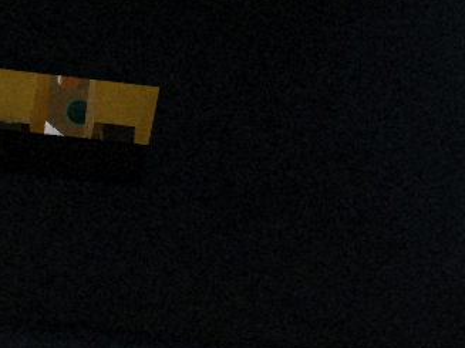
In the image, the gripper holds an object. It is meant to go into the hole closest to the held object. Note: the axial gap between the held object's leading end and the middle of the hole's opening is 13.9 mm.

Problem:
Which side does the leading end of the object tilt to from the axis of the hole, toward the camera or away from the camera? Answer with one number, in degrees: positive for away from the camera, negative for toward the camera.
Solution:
6.5
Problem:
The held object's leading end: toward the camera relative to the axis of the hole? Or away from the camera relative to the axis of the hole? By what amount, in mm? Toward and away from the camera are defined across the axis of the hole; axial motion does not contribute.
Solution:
Away, 2 mm
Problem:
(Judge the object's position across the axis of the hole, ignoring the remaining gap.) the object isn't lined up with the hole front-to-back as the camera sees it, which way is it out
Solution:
back, away from the camera
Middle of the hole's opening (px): (79, 112)
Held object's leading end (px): (68, 80)
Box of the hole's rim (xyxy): [66, 100, 93, 124]
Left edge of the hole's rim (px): (66, 110)
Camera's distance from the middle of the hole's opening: 20.0 cm
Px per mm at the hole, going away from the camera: 2.9
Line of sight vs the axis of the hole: 30.3°
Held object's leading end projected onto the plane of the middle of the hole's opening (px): (65, 104)
